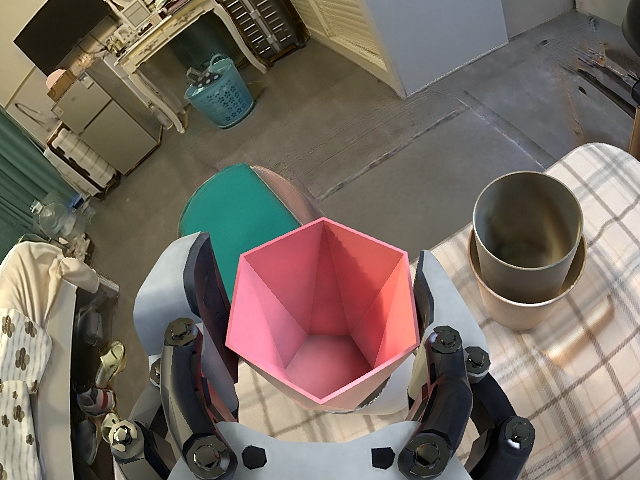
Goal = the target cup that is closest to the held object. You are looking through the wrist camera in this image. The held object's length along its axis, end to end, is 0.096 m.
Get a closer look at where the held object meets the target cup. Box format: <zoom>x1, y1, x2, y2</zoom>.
<zoom>110, 170, 420, 480</zoom>
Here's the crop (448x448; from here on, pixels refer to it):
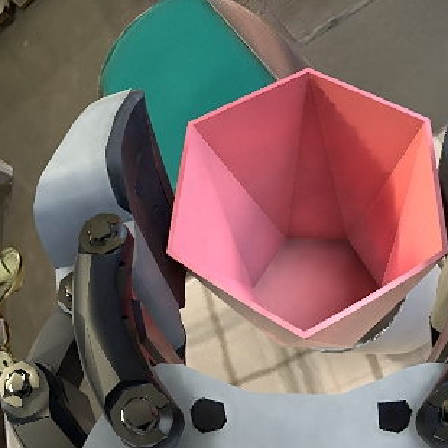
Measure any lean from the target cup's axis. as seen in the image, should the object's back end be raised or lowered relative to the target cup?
it should be lowered.
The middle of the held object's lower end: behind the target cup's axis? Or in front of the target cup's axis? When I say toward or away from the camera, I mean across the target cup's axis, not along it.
In front
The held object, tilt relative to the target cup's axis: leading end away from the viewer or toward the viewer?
Away
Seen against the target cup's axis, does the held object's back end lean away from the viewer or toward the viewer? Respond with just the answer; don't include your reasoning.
Toward
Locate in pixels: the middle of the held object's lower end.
(316, 291)
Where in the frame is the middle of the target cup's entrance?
(334, 273)
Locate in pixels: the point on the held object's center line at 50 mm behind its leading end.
(313, 250)
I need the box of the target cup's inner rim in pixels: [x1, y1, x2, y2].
[267, 201, 410, 349]
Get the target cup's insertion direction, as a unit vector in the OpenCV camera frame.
[0.44, 0.49, 0.75]
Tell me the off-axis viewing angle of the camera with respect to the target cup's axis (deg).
26 degrees
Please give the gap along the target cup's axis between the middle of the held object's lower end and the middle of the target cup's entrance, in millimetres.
18.6 mm
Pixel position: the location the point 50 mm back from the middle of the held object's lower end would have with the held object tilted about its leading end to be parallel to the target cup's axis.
(252, 266)
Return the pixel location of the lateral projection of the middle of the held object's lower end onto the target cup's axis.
(317, 265)
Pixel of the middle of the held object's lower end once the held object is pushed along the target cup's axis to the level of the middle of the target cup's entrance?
(334, 297)
